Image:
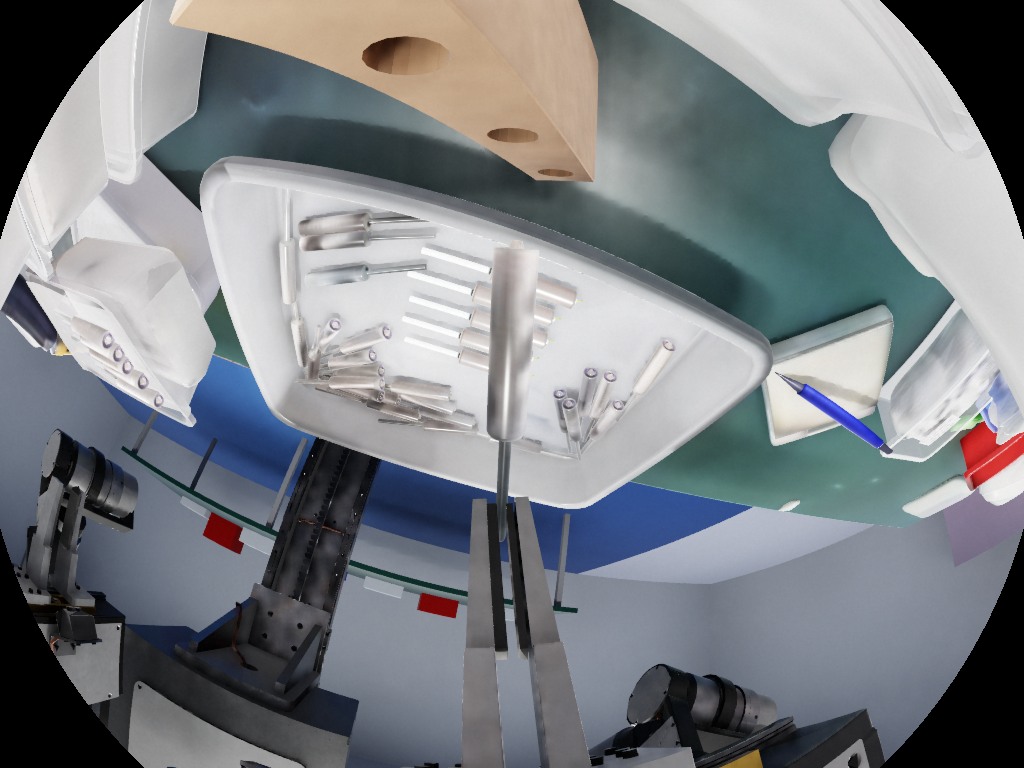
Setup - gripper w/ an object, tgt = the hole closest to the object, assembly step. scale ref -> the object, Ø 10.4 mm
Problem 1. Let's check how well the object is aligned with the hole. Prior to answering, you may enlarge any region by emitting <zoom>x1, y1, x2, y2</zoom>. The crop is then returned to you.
<zoom>330, 90, 650, 410</zoom>
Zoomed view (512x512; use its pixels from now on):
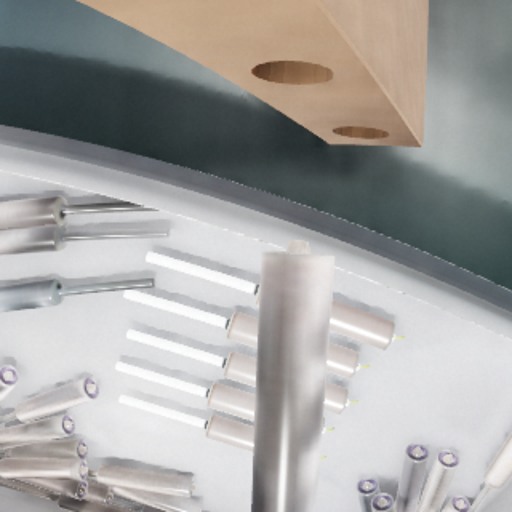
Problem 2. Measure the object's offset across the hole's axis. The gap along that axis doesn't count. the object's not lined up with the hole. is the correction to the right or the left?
to the left
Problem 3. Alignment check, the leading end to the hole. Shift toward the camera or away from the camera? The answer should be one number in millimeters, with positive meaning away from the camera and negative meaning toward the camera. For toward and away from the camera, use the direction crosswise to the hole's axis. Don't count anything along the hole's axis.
-4.4
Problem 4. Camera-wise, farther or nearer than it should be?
Farther
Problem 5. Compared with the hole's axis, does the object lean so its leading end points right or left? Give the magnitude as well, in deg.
Right, 0.2°
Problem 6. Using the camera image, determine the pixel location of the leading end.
x=298, y=239
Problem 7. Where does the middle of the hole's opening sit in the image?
x=293, y=73
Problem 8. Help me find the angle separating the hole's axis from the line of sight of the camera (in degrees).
72.4°
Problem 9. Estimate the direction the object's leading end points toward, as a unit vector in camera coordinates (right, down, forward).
[0.06, -0.93, -0.37]
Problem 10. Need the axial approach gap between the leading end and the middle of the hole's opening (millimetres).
23.7 mm
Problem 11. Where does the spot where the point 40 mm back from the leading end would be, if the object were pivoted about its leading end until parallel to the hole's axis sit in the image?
x=284, y=498
